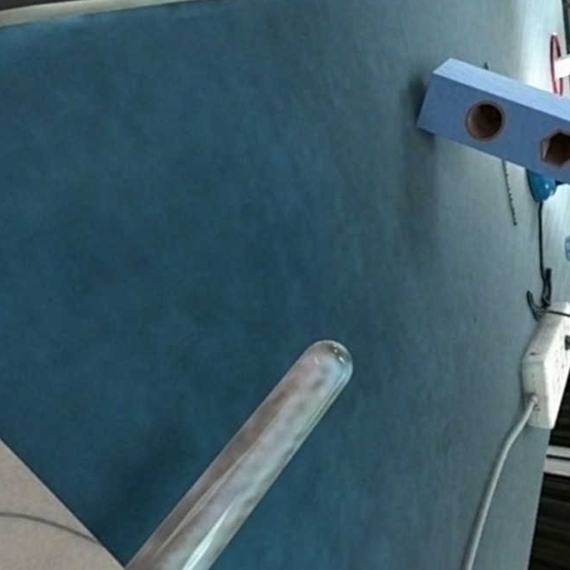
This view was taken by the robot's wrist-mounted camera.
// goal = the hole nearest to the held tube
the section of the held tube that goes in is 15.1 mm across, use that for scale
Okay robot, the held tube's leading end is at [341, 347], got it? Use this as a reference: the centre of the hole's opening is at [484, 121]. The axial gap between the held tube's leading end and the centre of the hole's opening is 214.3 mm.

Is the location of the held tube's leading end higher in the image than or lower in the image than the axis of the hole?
lower

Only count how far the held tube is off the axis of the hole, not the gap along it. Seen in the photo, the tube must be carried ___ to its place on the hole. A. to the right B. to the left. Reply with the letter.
B

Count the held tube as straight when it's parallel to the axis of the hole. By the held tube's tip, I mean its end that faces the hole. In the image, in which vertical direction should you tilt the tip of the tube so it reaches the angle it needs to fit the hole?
Down

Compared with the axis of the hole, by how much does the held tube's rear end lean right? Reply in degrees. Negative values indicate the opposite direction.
-9

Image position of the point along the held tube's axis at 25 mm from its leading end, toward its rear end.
[290, 412]

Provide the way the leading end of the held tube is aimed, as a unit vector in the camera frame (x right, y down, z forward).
[0.58, -0.68, 0.45]

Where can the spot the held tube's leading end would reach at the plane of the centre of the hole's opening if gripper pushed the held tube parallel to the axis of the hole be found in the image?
[490, 125]
